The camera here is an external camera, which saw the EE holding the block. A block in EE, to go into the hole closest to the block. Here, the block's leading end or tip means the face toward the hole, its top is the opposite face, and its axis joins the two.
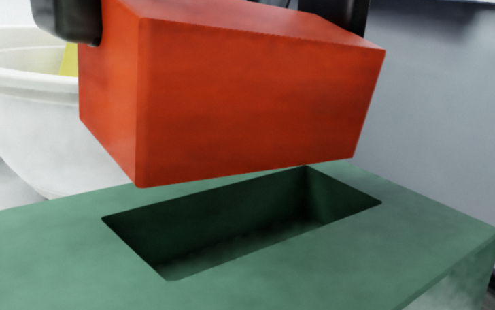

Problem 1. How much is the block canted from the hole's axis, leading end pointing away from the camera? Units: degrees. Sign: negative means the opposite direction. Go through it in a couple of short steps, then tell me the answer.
If it were straight, the block would be seen about 71° from end-on
It's seen about 64° from end-on
Its top leans 71 - 64 = 7° nearer to the camera, so its leading end points further from the camera
Final answer: +7

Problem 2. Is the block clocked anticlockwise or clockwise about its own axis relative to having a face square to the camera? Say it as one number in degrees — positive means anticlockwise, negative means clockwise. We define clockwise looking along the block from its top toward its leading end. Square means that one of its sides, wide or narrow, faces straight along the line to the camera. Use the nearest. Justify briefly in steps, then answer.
Across its leading end, its midline runs from [103, 156] to [321, 133]
Square to the camera, that would run from [103, 115] to [346, 165]
So it's rolled about 36° anticlockwise
Final answer: +36

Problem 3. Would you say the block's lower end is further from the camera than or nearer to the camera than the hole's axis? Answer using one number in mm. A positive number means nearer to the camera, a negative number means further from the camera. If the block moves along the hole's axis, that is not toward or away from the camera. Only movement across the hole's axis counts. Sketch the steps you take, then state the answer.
Leading end at [235, 142], hole at [258, 209]
Gap along the axis ≈ 15.5 mm
Pushed straight in, it lands at [235, 200]
Its miss has a component of 9.0 px further from the camera
Scale that way ≈ 1.81 px/mm
Offset = 9.0 / 1.81 = 5.0 mm
Final answer: -5.0

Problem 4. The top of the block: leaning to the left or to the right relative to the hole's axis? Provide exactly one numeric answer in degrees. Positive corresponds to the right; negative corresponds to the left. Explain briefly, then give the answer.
Leading end at [235, 142]
20 mm back along its center line: [250, 61]
If it were straight, that would be at [235, 56]
The difference has a component of 15.1 px to the right
At about 4.72 px/mm, that's 15.1 / 4.72 = 3.2 mm
Its top leans asin(3.2 / 20) = 9° that way, so its leading end points to the left
Final answer: +9

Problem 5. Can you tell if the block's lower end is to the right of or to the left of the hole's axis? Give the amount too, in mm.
left, 5.8 mm

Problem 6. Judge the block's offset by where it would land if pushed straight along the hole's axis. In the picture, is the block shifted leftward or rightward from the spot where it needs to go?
It's shifted leftward.

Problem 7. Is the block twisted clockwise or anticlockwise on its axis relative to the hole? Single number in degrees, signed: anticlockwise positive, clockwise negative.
-1
